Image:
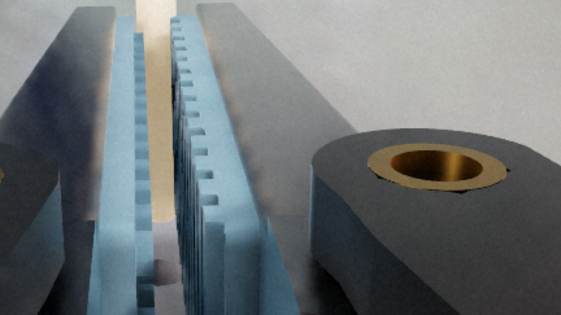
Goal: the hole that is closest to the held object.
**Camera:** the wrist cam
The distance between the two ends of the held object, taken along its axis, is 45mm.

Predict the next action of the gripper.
Swing the held object's rear end 4° toward the viewer, pivoting on its leading end. Move the held object 2.7 mm toward the viewer. Then slide it straight in.
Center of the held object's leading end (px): (161, 218)
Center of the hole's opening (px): (158, 272)
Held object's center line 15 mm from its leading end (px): (158, 97)
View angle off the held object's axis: 69°
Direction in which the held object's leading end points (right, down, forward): [0.03, 0.95, 0.30]
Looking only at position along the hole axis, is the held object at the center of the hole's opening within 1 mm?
No
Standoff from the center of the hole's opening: 5.9 mm
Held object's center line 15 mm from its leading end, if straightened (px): (160, 100)
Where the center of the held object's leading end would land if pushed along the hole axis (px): (161, 261)
